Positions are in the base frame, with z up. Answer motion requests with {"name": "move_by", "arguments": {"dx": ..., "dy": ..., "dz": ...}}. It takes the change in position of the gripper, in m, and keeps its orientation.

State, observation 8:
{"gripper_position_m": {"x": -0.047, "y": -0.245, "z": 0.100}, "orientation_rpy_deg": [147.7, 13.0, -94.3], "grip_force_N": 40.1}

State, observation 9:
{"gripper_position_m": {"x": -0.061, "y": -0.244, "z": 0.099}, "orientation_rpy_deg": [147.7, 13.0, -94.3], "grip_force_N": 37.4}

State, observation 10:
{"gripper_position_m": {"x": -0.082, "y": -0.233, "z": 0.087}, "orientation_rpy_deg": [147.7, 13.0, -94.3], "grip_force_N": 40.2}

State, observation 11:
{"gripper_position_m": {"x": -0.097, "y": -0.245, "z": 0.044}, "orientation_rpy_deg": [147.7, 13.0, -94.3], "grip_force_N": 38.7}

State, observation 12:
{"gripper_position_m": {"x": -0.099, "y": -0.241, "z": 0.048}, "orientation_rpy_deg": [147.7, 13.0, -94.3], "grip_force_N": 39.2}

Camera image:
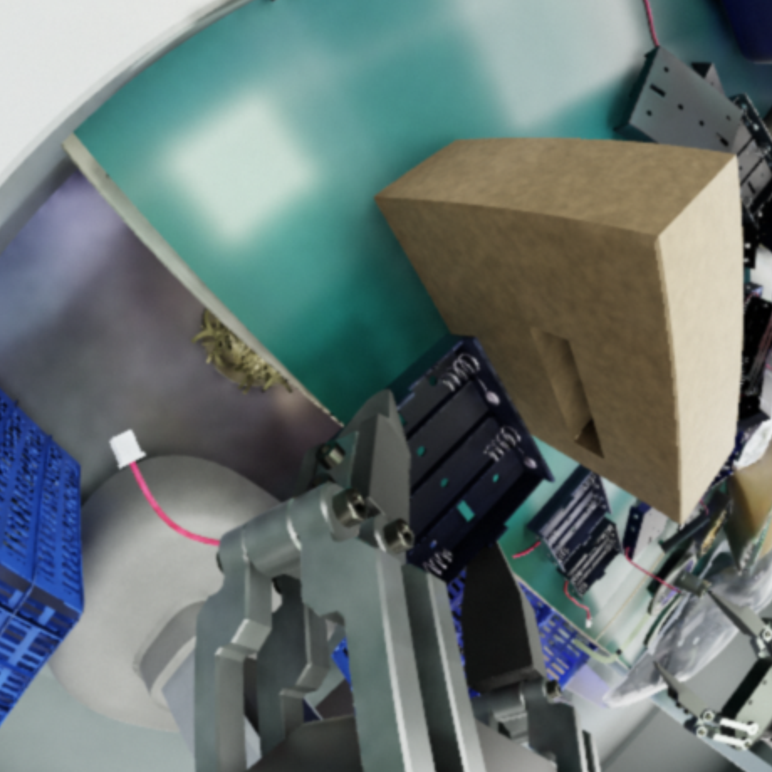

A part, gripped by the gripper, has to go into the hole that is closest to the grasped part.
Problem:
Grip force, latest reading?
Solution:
39.2 N

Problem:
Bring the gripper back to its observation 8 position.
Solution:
{"name": "move_by", "arguments": {"dx": 0.052, "dy": -0.004, "dz": 0.052}}
